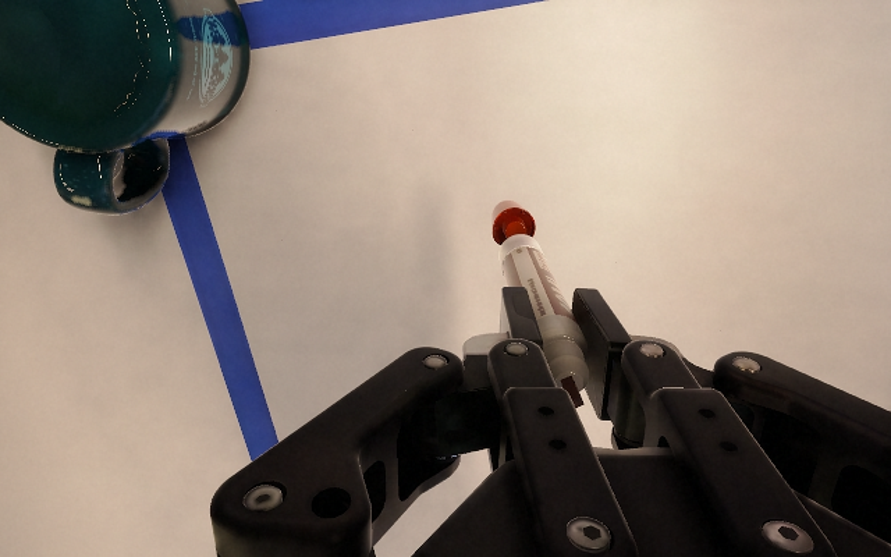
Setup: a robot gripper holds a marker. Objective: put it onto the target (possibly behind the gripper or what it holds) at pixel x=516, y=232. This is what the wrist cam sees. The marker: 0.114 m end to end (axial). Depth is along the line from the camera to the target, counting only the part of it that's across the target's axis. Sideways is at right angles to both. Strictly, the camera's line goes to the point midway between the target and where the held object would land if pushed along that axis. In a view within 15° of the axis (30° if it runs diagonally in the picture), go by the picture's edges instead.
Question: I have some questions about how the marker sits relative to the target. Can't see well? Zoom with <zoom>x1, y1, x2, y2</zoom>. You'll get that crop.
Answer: <zoom>460, 180, 600, 320</zoom>
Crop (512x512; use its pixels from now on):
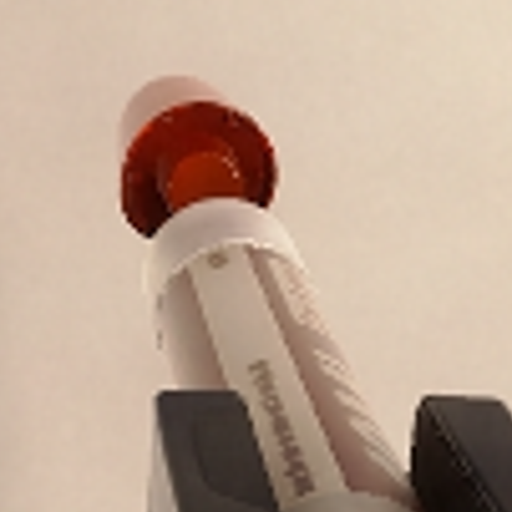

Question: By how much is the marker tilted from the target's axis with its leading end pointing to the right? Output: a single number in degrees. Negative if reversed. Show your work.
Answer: Leading end at [219, 271]
50 mm back along its center line: [283, 439]
If it were straight, that would be at [296, 435]
The difference has a component of 14.0 px to the left
At about 10.88 px/mm, that's 14.0 / 10.88 = 1.3 mm
Its tail end leans asin(1.3 / 50) = 1° that way, so its leading end points to the right
Answer: 1

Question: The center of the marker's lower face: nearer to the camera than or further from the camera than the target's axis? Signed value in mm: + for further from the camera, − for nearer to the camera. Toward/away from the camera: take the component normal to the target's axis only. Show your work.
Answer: Leading end at [219, 271], target at [206, 191]
Gap along the axis ≈ 1.4 mm
Pushed straight on, it lands at [218, 267]
Its miss has a component of 74.1 px further from the camera
Scale that way ≈ 8.24 px/mm
Offset = 74.1 / 8.24 = 9.0 mm
Answer: 9.0
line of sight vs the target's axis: 17°
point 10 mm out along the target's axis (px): [218, 215]
